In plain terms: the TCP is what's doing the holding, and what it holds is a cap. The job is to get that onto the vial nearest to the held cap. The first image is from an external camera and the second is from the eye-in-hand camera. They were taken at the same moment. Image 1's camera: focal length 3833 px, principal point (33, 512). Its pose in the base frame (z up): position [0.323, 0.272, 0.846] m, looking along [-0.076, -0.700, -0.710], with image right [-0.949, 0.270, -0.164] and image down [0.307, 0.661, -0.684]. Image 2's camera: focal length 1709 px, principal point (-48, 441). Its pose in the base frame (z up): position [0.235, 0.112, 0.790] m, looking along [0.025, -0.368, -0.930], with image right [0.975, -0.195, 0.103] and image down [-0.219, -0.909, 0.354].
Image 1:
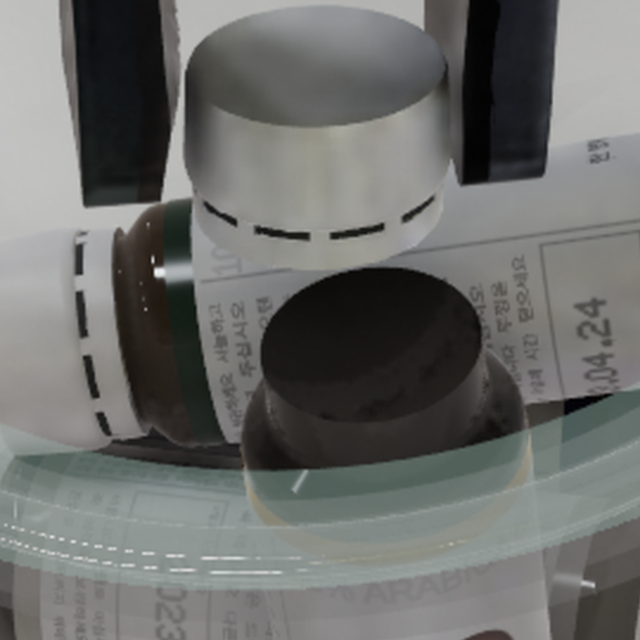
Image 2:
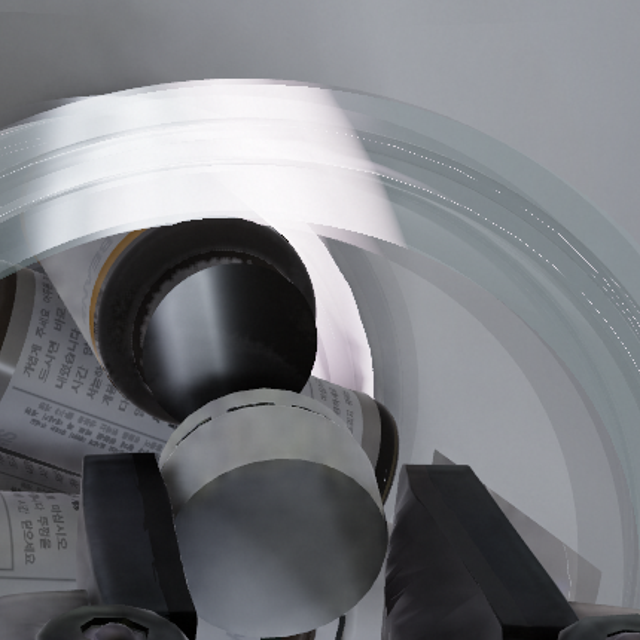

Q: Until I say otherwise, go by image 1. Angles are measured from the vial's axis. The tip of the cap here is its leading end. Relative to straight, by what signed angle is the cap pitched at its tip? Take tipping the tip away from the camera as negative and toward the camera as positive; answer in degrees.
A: +11°
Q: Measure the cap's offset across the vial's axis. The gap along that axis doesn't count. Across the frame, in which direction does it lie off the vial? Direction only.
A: left
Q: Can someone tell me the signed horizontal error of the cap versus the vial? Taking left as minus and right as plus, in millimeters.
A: -2.6 mm
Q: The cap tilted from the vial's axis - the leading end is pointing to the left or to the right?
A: left
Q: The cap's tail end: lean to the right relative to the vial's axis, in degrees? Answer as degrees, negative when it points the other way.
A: 7
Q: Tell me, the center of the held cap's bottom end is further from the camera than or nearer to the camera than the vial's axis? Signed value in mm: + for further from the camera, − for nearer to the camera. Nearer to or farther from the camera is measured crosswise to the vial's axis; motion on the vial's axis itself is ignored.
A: 11.8
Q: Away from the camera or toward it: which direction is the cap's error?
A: Away from the camera.
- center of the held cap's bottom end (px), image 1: (317, 206)
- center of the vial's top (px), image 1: (370, 343)
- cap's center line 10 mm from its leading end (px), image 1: (316, 100)
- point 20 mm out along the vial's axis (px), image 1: (344, 159)
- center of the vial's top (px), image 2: (230, 350)
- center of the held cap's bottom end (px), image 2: (257, 475)
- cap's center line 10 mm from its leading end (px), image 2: (271, 531)
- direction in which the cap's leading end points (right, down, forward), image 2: [0.02, -0.52, 0.85]
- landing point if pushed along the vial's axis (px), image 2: (244, 457)
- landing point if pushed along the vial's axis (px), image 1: (324, 252)
